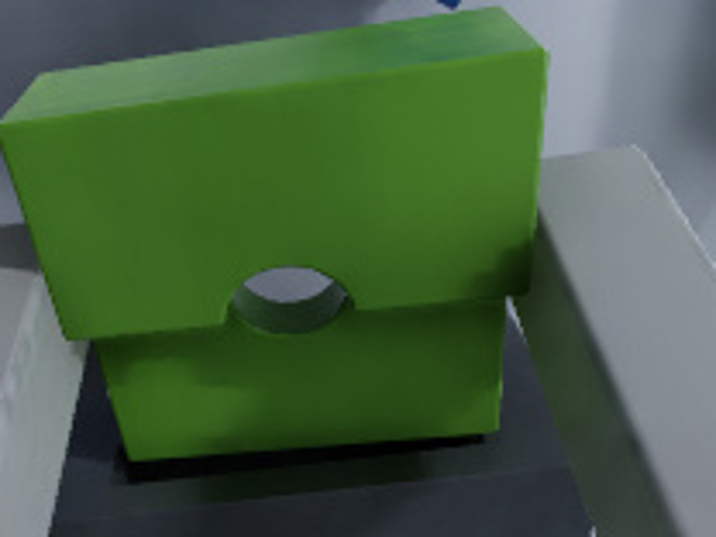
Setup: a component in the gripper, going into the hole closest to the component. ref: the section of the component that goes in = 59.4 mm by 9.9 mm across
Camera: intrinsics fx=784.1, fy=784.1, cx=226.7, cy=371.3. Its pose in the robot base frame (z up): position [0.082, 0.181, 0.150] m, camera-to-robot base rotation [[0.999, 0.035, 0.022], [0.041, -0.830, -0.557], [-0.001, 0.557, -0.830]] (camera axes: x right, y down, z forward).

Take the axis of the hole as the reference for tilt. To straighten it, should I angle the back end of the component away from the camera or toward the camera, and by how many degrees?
Away from the camera, 2 degrees

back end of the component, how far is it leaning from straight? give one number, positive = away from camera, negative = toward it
-2°

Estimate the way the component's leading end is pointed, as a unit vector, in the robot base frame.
[0.19, -0.98, -0.04]

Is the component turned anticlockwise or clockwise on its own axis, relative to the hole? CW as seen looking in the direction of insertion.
clockwise

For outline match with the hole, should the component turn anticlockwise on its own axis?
yes

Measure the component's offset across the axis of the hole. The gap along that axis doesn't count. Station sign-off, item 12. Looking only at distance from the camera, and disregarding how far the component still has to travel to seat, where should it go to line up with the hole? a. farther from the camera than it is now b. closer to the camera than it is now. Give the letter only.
b

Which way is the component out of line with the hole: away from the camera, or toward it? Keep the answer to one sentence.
It is out of line away from the camera.

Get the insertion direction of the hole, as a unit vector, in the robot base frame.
[0.20, -0.98, 0.00]

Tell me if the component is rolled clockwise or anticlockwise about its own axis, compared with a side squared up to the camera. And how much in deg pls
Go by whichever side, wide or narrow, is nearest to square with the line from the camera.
3° clockwise

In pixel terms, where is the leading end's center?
[307, 427]

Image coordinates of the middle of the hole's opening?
[291, 444]

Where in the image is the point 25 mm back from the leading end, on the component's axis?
[291, 298]

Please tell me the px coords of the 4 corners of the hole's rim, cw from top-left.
[117, 446], [468, 403], [485, 443], [109, 487]

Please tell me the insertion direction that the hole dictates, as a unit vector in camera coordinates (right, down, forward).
[0.15, 0.82, 0.55]

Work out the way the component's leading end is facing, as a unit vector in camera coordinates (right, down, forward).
[0.15, 0.80, 0.58]

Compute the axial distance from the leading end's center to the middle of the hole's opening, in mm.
1.4

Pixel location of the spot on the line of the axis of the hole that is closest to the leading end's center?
[290, 438]

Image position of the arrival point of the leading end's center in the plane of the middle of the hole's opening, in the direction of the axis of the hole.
[308, 434]

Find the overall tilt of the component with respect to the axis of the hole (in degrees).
2
